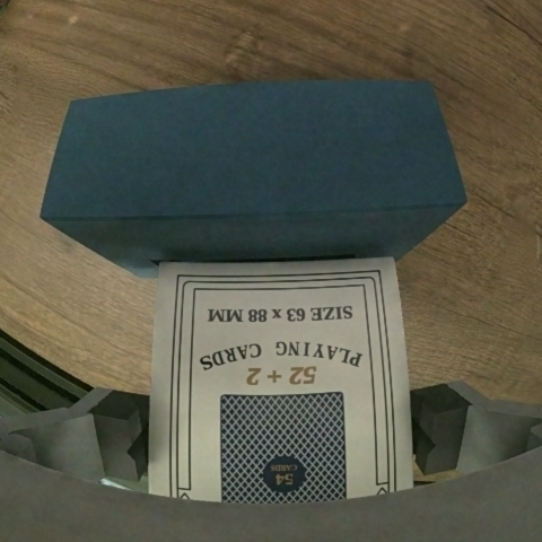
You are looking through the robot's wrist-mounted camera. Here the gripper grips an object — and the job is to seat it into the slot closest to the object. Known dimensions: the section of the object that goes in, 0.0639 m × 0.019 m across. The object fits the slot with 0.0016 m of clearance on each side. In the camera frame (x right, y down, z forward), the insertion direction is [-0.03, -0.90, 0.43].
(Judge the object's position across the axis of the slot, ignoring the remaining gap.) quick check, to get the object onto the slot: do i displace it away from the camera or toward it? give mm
away from the camera, 12 mm
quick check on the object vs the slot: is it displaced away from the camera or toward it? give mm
toward the camera, 12 mm
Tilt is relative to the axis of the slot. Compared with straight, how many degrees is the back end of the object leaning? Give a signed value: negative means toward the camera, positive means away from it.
-6.1°
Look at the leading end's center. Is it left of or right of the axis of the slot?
right
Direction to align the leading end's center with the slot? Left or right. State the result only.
left
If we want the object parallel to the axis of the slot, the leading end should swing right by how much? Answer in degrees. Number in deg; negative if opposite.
-0.9
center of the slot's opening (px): (260, 266)
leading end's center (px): (277, 271)
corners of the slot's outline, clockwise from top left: (148, 259), (370, 252), (356, 268), (169, 274)
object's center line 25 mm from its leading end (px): (279, 359)
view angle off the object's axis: 72.2°
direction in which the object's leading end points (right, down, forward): [-0.01, -0.85, 0.53]
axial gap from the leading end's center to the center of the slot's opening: 4 mm
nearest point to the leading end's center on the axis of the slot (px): (260, 279)
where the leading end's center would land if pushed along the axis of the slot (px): (276, 257)
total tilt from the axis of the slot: 6.2°
